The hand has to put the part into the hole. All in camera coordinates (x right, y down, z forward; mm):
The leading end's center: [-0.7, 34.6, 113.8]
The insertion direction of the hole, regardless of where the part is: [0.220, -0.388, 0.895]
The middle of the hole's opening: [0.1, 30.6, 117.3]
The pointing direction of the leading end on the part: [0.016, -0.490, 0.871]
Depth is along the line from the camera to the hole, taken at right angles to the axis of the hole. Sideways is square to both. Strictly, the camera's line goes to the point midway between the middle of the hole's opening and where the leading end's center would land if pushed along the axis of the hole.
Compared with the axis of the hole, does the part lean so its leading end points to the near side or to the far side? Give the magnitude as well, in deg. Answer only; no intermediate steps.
Near side, 3°
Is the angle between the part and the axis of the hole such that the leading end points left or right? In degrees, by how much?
Left, 13°
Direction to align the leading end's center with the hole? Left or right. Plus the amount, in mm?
Left, 0.9 mm
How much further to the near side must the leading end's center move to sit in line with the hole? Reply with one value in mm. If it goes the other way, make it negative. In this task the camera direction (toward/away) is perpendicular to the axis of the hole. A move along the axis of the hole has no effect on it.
+2.1
